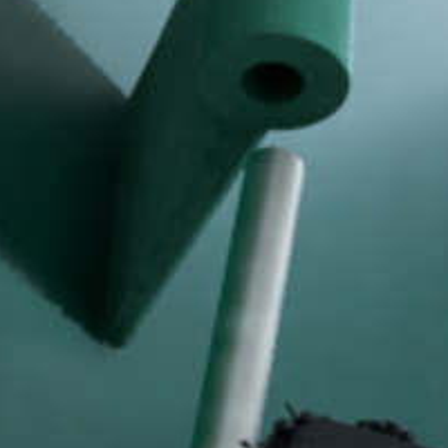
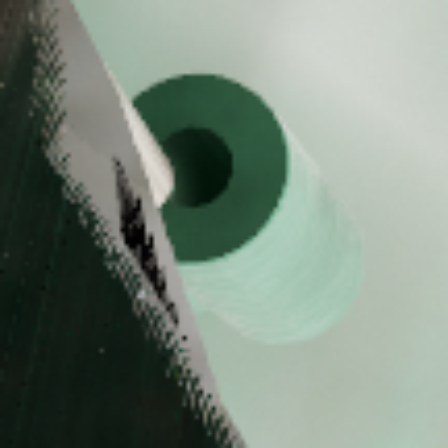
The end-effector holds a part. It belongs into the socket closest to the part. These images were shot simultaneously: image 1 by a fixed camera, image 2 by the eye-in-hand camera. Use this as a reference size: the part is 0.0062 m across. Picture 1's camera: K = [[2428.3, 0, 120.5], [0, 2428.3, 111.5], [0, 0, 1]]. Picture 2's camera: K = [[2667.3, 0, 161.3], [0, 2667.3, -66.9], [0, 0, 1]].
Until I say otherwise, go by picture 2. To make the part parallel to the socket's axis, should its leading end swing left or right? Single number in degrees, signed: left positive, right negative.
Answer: -0.4
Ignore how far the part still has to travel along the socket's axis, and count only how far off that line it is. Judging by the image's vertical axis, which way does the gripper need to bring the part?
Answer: Up
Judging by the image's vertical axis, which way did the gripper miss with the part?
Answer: Down
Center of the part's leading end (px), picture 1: [276, 162]
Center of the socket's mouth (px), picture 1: [273, 83]
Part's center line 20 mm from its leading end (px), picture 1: [249, 310]
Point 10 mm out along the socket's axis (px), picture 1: [268, 157]
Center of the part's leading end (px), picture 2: [137, 183]
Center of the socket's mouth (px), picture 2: [192, 167]
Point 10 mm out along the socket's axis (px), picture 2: [164, 138]
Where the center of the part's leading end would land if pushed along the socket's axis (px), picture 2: [159, 203]
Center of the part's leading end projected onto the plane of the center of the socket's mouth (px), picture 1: [279, 107]
